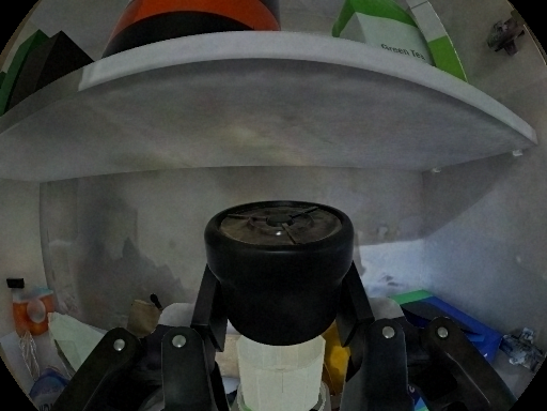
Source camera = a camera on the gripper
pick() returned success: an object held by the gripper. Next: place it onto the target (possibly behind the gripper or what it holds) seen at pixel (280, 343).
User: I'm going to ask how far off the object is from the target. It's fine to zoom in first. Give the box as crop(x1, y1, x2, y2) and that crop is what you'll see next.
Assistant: crop(210, 131, 490, 411)
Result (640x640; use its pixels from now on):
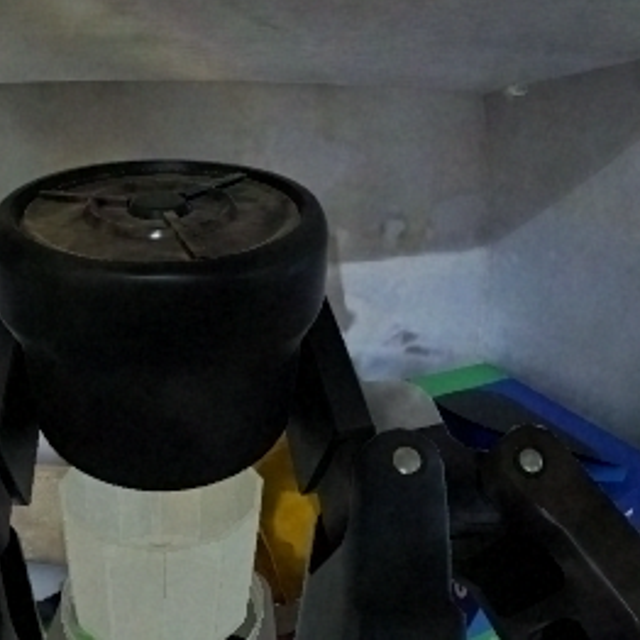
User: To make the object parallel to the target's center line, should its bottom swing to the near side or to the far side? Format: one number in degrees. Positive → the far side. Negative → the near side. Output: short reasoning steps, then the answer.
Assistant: If it were straight, the object would be seen about 65° from end-on
It's seen about 49° from end-on
Its tail end leans 65 - 49 = 16° to the near side, so its bottom points to the far side
=> -16
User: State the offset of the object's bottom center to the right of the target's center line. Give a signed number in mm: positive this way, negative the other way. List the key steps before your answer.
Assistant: Bottom at [163, 395], target at [161, 485]
Gap along the axis ≈ 21.7 mm
Pushed straight on, it lands at [163, 487]
Its miss has a component of 2.6 px right
Scale that way ≈ 5.01 px/mm
Offset = 2.6 / 5.01 = 0.5 mm
=> 0.5
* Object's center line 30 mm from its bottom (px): [160, 249]
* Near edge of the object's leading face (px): [164, 494]
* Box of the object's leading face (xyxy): [36, 327, 290, 493]
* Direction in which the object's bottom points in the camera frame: [0.03, 0.96, 0.26]
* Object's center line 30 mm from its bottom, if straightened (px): [162, 236]
